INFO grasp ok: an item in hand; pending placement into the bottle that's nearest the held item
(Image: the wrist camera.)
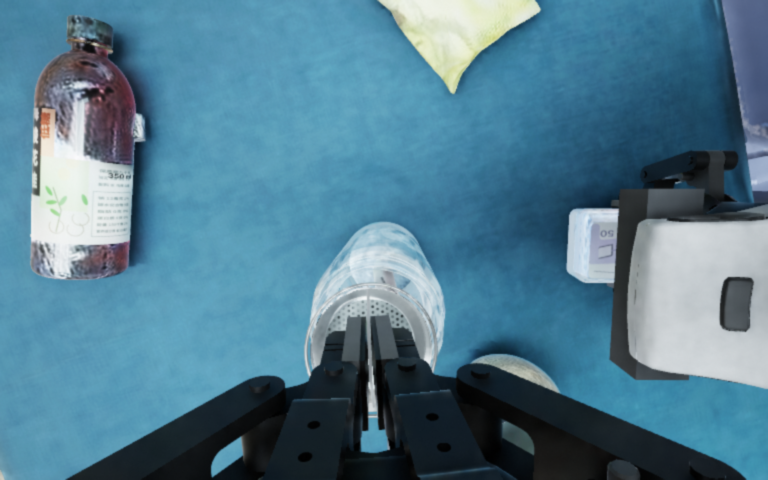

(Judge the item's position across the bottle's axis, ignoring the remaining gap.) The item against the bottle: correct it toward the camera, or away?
toward the camera
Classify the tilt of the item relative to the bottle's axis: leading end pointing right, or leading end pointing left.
Left
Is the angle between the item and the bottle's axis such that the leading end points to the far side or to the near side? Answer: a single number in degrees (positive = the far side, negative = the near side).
+11
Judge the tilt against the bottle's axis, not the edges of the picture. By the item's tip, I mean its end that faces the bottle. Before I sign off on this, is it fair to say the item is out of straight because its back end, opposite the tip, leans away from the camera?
No
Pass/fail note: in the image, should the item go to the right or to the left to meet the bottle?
To the right
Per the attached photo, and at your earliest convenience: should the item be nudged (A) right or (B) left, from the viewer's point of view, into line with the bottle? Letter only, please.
A
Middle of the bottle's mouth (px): x=376, y=329
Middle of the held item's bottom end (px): x=369, y=343
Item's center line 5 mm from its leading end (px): x=370, y=345
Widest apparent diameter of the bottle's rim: 122 px
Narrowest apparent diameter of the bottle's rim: 117 px
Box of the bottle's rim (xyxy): [315, 269, 437, 387]
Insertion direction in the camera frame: [0.01, -0.12, 0.99]
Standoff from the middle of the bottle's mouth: 12.8 mm
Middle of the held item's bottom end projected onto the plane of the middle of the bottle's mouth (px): x=370, y=333
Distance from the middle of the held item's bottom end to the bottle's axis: 3.0 mm
